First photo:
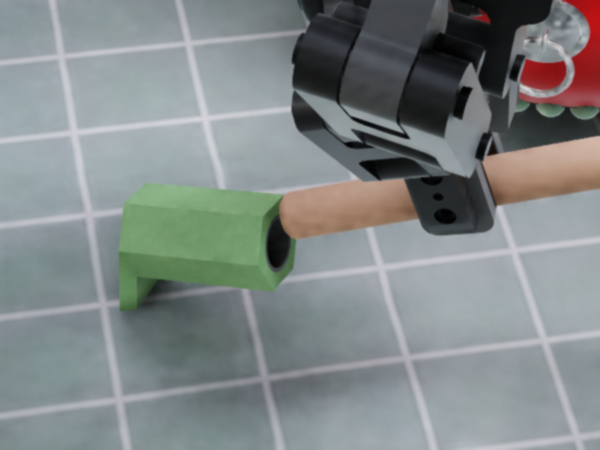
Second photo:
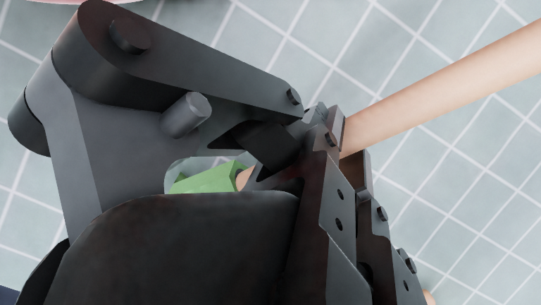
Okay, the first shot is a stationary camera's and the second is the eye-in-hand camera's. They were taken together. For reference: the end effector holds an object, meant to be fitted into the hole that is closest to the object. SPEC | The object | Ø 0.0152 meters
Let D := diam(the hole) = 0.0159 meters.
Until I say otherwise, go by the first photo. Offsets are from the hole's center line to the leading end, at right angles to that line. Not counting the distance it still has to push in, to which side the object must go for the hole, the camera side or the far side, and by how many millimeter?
To the far side, 5.5 mm.

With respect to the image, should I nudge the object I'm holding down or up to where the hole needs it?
down

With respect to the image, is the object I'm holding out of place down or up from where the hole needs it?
up

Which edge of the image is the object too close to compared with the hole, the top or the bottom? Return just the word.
top

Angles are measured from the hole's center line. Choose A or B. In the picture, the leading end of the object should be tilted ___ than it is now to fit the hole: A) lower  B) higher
B

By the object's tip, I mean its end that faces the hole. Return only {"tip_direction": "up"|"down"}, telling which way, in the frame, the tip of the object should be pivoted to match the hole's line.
{"tip_direction": "up"}

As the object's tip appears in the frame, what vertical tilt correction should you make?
Tip tilted up
